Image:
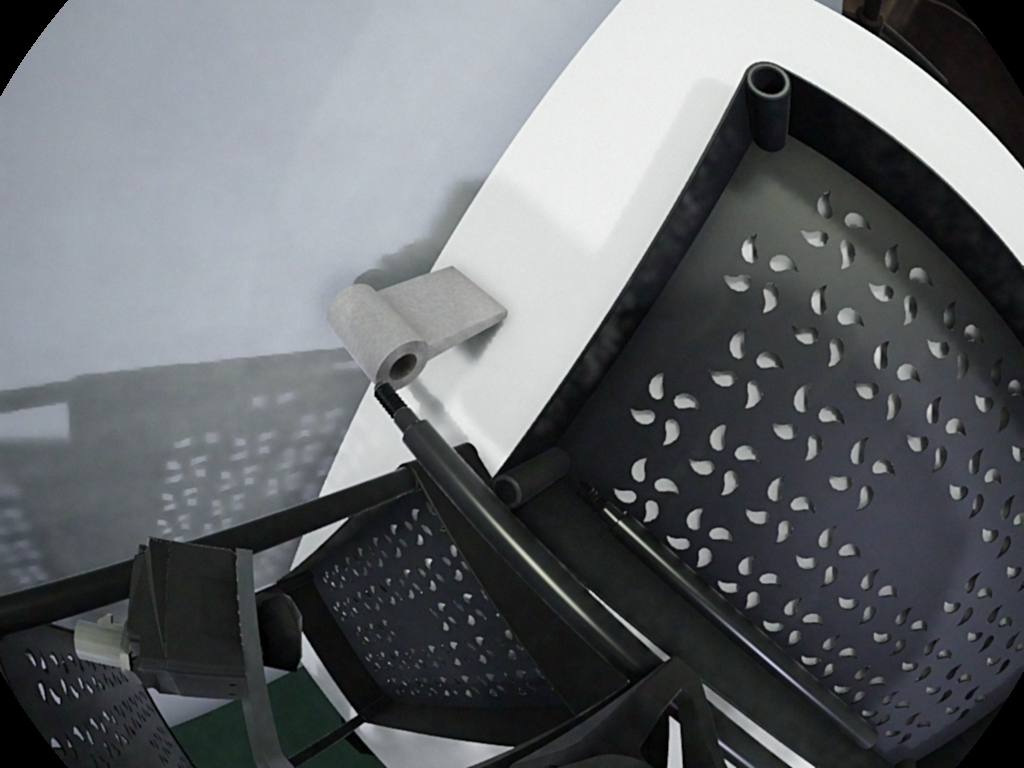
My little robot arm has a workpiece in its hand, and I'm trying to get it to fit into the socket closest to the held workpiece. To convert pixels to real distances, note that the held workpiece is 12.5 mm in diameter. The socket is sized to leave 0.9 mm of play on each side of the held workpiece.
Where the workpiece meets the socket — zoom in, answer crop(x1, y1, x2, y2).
crop(270, 320, 450, 500)
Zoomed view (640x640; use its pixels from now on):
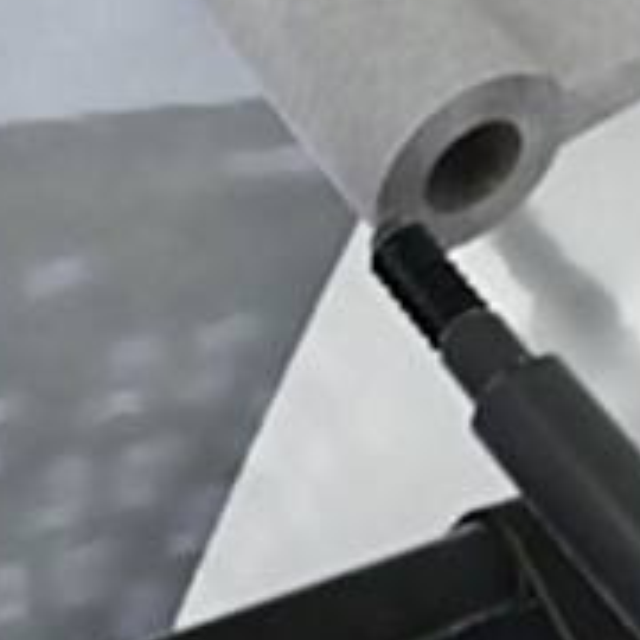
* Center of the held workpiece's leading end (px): [387, 236]
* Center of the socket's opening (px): [473, 167]
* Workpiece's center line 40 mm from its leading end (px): [604, 498]
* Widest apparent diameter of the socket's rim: 119 px
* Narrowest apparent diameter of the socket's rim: 66 px
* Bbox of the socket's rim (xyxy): [423, 119, 522, 214]
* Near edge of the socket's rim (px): [453, 140]
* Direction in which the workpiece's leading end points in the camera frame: [-0.67, -0.65, 0.36]
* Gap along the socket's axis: 6 mm
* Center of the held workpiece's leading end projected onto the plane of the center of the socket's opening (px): [358, 199]
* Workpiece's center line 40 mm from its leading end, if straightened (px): [607, 494]
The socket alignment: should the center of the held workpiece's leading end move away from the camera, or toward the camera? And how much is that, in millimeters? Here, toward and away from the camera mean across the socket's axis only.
Away, 11 mm
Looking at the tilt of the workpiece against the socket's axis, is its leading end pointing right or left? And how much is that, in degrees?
Right, 1 degree
